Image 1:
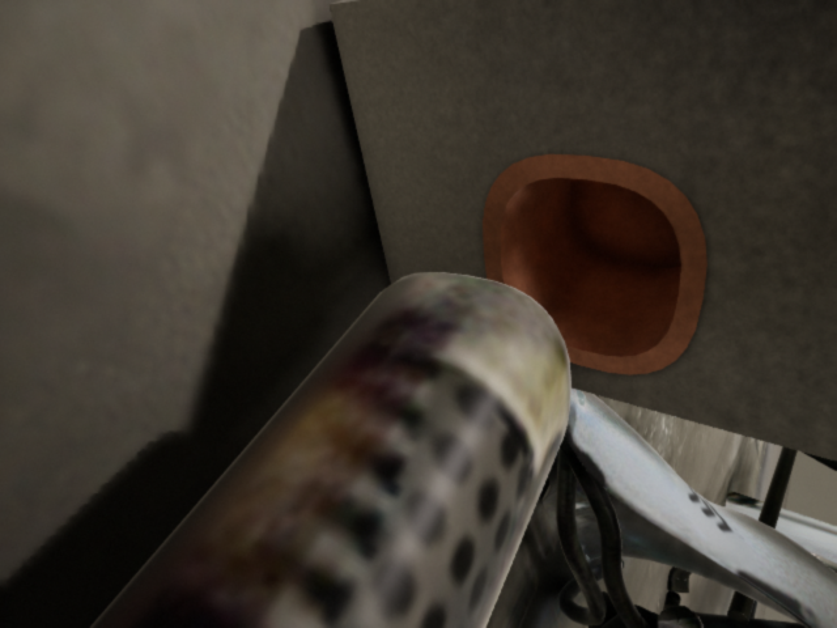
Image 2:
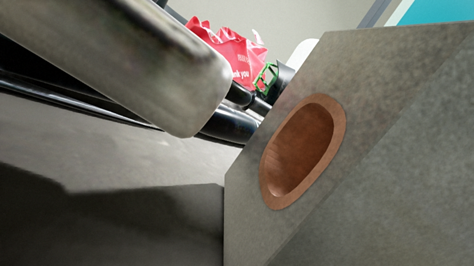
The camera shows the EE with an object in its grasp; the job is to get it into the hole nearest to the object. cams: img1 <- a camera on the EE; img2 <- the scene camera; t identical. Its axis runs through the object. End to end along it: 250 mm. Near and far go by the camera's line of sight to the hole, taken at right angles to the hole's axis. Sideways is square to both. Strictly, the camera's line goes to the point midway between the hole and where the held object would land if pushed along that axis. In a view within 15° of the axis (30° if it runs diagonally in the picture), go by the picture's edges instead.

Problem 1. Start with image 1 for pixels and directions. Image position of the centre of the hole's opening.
[582, 272]
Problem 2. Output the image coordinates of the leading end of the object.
[483, 348]
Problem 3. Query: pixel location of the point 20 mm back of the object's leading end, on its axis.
[423, 443]
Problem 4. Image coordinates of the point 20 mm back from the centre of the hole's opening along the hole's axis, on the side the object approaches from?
[538, 329]
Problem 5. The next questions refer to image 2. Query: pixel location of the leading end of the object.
[212, 104]
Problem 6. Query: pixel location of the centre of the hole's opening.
[293, 146]
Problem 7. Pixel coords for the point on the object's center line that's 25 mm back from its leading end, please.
[149, 61]
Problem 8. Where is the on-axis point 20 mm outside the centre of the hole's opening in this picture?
[248, 119]
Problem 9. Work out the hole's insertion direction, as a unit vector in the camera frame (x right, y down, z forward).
[0.84, 0.48, 0.23]
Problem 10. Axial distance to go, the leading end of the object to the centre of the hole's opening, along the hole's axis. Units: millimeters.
33 mm
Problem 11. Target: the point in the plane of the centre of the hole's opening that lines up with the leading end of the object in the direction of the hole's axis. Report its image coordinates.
[285, 147]
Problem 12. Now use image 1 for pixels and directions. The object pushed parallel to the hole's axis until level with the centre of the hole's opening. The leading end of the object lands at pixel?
[566, 250]
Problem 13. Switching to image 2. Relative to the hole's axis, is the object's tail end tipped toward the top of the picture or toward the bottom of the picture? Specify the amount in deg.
Up, 4 deg
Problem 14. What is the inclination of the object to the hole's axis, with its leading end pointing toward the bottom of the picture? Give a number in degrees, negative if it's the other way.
4
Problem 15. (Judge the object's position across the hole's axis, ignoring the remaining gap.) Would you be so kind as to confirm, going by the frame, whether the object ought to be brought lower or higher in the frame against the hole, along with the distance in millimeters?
Higher, 2 mm
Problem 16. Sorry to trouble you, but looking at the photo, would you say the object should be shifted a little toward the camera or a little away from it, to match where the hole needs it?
toward
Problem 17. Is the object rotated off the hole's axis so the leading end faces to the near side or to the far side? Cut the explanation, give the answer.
Far side
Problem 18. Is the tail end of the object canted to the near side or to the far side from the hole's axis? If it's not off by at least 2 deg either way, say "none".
Near side
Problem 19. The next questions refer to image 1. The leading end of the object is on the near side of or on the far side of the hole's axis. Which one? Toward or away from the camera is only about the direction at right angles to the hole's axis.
Near side
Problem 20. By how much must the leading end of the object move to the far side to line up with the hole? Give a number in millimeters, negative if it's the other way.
2
